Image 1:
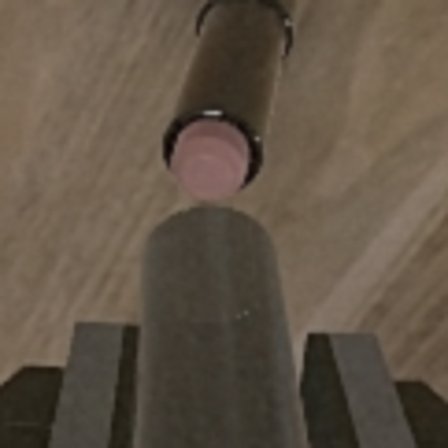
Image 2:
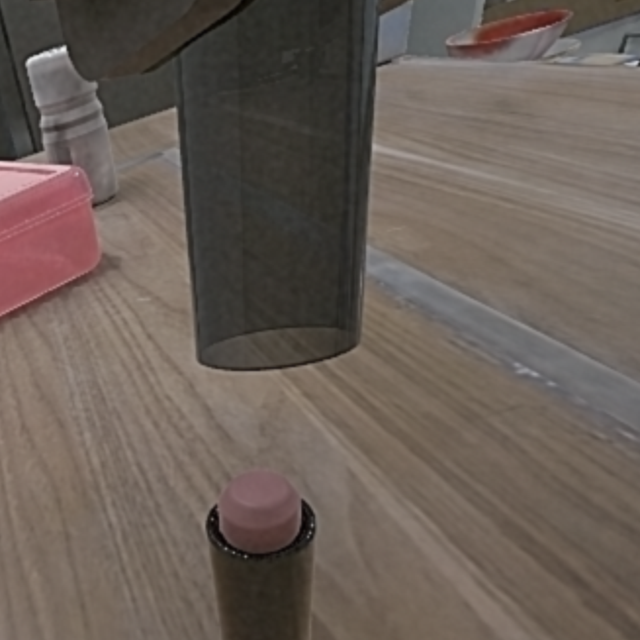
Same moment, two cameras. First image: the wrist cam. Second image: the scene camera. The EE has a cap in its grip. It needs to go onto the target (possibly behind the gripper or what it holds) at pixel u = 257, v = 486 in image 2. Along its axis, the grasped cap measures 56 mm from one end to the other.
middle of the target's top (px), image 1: (205, 178)
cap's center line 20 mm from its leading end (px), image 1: (214, 352)
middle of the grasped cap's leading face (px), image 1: (208, 266)
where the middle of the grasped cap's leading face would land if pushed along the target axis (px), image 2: (276, 474)
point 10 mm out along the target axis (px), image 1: (194, 218)
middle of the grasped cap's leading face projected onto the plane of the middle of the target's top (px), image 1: (228, 182)
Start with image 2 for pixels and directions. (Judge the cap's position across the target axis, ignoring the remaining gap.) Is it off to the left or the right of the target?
right
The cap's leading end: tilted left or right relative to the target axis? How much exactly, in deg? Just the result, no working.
0°
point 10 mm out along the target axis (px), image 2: (255, 428)
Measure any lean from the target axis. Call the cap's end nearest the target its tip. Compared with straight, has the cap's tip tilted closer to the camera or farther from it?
Closer to the camera.
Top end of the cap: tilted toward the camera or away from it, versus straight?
Away
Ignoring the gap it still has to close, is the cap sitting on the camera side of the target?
No
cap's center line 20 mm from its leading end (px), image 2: (271, 149)
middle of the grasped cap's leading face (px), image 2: (274, 347)
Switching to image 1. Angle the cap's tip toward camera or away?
toward
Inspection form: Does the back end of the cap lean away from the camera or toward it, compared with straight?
The back end leans 11° toward the camera.
